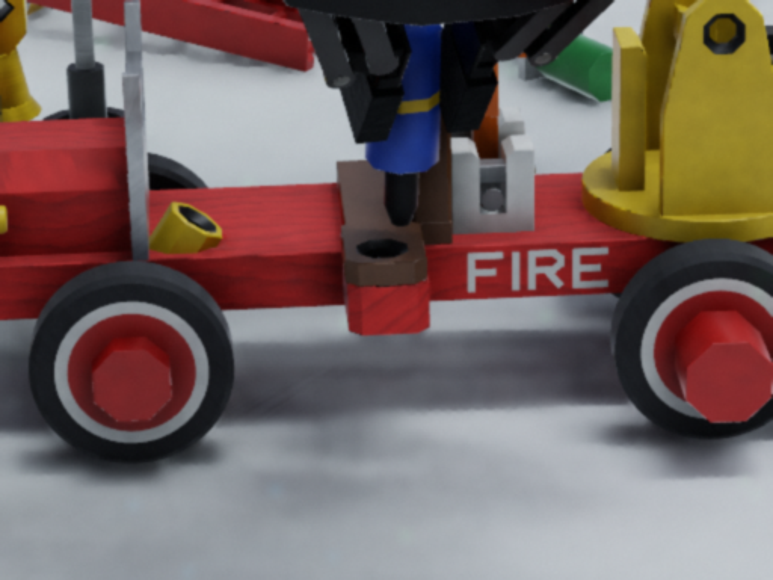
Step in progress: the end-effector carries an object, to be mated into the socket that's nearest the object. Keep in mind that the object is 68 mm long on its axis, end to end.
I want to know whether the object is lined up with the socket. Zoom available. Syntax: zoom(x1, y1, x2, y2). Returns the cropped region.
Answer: zoom(320, 90, 510, 280)
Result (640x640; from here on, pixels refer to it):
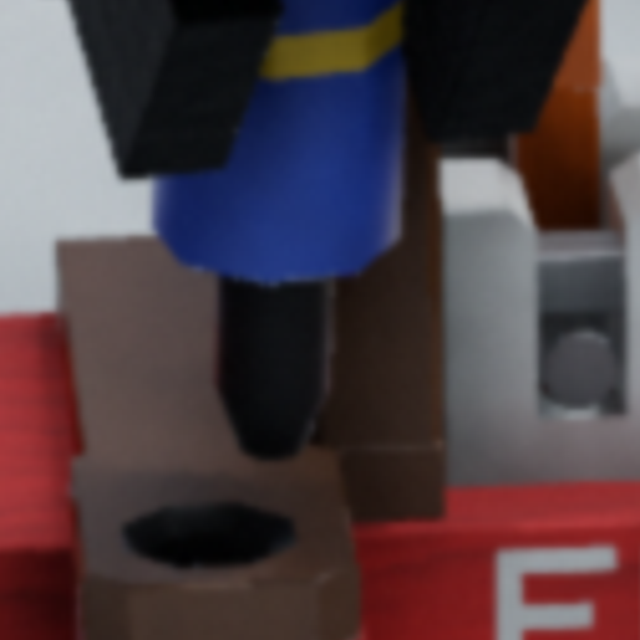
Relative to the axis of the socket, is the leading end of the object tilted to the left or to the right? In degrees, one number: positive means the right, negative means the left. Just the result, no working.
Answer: -2
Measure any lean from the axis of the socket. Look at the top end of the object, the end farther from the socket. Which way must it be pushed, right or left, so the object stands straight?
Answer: Left
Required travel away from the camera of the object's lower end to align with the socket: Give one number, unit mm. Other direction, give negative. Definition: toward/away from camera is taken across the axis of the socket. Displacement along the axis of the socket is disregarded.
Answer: -4.9
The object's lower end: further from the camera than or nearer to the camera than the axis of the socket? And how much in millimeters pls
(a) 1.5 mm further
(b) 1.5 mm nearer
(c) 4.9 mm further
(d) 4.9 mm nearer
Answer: c
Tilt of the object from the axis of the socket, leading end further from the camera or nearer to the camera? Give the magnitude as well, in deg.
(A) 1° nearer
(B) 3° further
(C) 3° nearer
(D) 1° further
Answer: B
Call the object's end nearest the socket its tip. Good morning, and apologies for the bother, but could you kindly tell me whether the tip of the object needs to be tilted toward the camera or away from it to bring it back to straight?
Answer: Toward
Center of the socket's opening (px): (209, 536)
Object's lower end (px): (271, 450)
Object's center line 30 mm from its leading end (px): (279, 46)
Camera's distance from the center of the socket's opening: 71.0 cm
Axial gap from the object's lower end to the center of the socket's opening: 4.4 mm
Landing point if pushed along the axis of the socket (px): (272, 508)
